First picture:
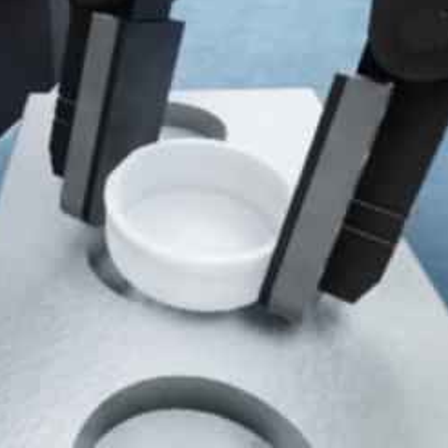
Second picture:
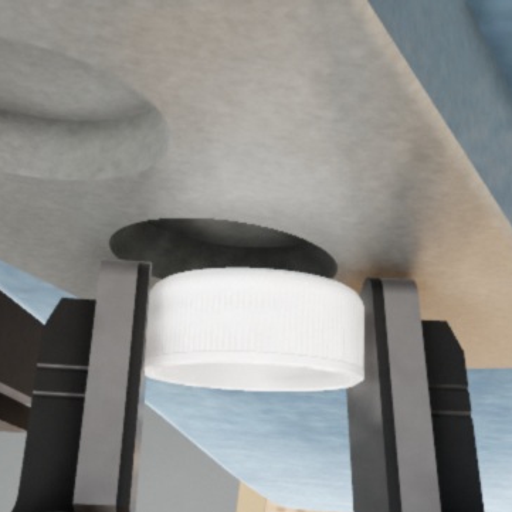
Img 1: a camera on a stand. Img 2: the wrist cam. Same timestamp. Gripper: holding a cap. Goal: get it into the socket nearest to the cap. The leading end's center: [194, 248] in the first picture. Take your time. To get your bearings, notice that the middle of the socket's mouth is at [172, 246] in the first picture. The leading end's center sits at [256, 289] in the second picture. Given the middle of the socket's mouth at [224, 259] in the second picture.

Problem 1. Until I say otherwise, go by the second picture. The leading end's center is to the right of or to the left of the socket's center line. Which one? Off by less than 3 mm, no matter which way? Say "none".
right

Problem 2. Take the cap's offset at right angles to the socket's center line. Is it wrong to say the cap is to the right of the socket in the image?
No

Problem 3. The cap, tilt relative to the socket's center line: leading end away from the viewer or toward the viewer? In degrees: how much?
4 degrees toward

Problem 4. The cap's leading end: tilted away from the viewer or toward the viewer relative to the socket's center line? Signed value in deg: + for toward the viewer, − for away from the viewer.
4

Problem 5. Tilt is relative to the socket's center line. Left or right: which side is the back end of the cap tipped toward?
Right

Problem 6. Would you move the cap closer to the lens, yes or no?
Yes

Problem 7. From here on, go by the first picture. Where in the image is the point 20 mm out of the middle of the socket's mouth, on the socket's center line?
[176, 157]

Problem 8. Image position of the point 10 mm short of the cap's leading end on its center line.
[199, 206]

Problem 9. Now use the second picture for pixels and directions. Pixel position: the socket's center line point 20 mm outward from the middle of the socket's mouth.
[208, 394]

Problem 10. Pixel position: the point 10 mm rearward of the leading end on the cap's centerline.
[254, 356]

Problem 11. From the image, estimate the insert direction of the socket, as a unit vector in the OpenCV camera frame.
[0.09, -0.97, 0.24]

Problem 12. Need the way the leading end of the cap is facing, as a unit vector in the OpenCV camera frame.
[0.03, -0.99, 0.17]

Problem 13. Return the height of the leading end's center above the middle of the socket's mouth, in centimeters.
0.33

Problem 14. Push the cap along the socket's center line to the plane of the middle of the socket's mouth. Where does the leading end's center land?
[259, 267]

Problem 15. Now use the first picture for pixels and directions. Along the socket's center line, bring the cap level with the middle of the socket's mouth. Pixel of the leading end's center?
[193, 262]

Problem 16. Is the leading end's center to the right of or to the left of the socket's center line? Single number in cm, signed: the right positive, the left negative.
0.41
